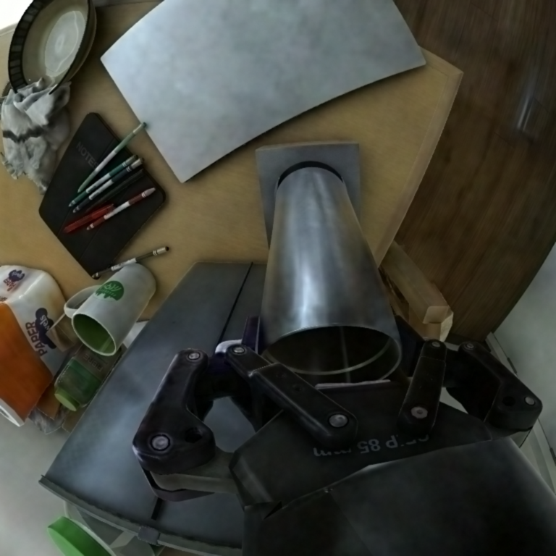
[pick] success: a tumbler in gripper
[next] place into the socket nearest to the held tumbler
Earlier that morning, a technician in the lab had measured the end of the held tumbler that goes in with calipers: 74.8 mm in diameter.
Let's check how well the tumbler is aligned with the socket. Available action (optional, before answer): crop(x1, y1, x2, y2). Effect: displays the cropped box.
crop(150, 90, 470, 410)
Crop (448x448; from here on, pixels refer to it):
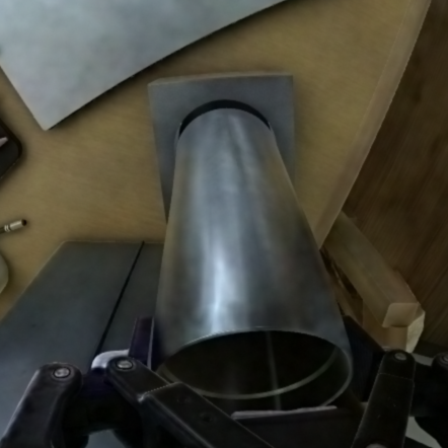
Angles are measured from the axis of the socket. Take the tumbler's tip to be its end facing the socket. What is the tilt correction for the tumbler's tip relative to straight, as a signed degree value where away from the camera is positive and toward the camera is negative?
+11.6°
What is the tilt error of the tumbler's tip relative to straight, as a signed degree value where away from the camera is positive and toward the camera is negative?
-11.6°
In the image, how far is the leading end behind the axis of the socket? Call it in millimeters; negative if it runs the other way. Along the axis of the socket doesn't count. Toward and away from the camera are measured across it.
-0.2
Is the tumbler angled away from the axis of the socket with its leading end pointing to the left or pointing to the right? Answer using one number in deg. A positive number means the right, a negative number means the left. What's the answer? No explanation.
-3.0
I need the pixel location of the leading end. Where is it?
(226, 153)
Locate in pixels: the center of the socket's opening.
(225, 150)
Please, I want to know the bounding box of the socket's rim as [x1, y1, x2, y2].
[174, 99, 276, 197]
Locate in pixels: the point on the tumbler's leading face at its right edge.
(275, 152)
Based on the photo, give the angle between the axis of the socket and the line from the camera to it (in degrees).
15.2°
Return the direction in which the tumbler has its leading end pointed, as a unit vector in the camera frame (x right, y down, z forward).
[0.04, -0.69, 0.72]
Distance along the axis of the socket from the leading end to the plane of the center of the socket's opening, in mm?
Unclear from this far: about 1 to 32 mm. A closer look would help.
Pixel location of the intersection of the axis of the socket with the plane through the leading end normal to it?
(225, 153)
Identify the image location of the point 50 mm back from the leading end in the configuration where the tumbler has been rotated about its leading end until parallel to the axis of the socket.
(227, 174)
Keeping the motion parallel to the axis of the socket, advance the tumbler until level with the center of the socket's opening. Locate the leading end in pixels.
(226, 150)
